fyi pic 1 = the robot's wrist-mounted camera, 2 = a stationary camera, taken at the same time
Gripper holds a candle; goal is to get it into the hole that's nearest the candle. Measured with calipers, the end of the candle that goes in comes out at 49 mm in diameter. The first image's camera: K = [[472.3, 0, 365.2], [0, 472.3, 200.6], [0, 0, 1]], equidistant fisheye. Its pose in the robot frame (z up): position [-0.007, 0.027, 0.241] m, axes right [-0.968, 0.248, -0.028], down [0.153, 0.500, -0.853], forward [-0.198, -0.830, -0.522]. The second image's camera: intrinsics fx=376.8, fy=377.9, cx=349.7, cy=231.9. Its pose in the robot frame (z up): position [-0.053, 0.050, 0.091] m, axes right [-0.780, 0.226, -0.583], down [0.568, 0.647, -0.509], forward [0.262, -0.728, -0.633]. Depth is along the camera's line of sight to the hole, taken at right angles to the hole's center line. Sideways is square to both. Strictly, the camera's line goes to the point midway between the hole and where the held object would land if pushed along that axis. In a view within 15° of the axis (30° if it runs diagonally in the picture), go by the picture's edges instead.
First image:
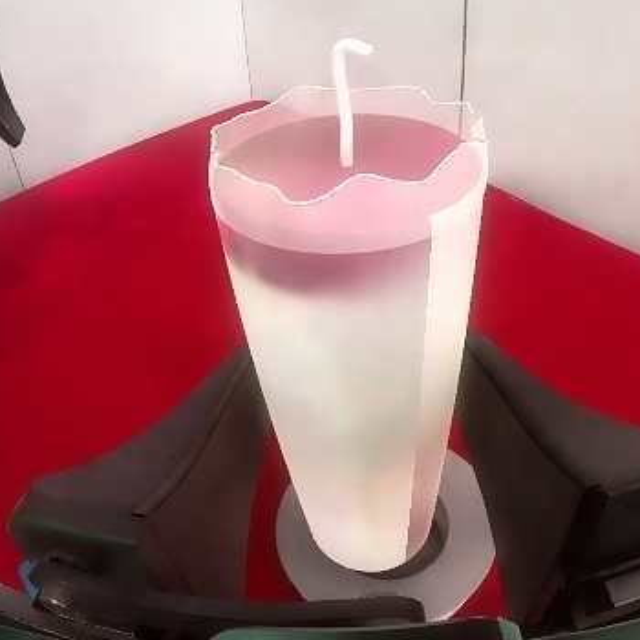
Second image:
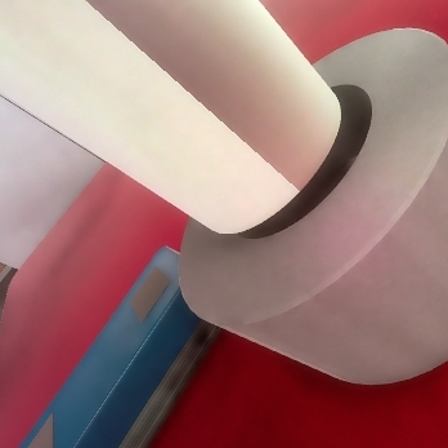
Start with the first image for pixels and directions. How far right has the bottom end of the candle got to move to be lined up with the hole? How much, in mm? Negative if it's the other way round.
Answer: 6.9

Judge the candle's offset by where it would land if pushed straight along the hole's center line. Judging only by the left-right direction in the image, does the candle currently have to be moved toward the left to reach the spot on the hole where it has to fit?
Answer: No

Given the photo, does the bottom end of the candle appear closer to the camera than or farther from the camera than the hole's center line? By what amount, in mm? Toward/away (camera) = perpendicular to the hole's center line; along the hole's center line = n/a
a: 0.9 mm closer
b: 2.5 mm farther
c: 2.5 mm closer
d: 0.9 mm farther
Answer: b

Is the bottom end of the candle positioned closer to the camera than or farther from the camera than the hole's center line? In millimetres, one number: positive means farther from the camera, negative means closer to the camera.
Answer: 2.5

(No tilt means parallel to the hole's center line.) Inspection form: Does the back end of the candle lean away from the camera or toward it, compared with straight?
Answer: The back end leans 1.6° away from the camera.

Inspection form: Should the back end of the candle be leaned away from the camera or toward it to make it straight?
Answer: The back end should be leaned 1.6° toward the camera.
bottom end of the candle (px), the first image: (370, 518)
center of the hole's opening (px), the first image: (387, 524)
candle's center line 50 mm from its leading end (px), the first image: (366, 463)
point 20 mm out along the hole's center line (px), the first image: (387, 507)
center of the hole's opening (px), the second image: (292, 156)
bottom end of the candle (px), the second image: (272, 161)
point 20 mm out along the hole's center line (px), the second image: (232, 100)
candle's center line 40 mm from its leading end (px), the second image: (134, 36)
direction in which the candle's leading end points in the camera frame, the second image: [0.59, 0.53, 0.61]
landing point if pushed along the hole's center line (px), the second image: (274, 163)
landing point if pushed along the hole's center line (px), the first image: (370, 519)
